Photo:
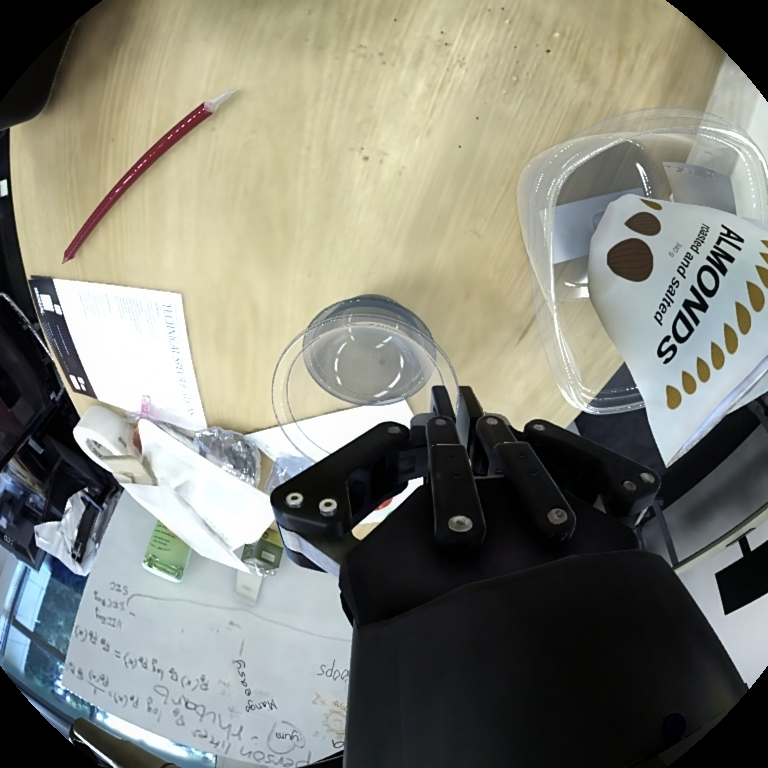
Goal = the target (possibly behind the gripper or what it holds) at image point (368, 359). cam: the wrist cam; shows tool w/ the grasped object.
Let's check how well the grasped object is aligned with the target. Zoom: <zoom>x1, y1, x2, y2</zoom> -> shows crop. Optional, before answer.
<zoom>240, 230, 500, 490</zoom>
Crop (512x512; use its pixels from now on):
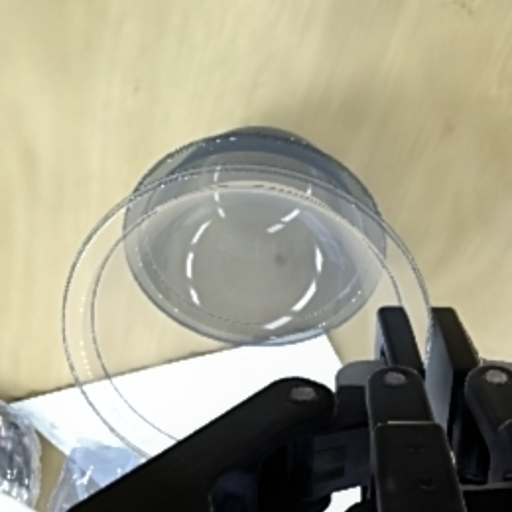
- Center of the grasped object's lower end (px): (256, 265)
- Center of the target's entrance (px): (252, 255)
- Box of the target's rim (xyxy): [136, 152, 369, 337]
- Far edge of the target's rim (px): (240, 337)
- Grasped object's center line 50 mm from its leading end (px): (244, 344)
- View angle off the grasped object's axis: 24.7°
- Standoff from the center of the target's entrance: 19.4 mm
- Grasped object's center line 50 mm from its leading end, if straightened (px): (240, 381)
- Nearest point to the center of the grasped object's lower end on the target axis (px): (247, 290)
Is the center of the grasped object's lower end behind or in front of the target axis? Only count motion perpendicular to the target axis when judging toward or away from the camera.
In front
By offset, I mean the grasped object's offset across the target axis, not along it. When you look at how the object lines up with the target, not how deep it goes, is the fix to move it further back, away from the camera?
Yes
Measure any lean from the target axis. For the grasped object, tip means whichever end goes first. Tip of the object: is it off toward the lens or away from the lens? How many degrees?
Away from the lens, 14.6°
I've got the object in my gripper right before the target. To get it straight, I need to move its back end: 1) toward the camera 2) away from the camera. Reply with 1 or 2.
2
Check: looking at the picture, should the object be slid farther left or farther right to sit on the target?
Farther left
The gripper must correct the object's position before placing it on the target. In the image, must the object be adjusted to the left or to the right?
To the left
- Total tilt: 14.6°
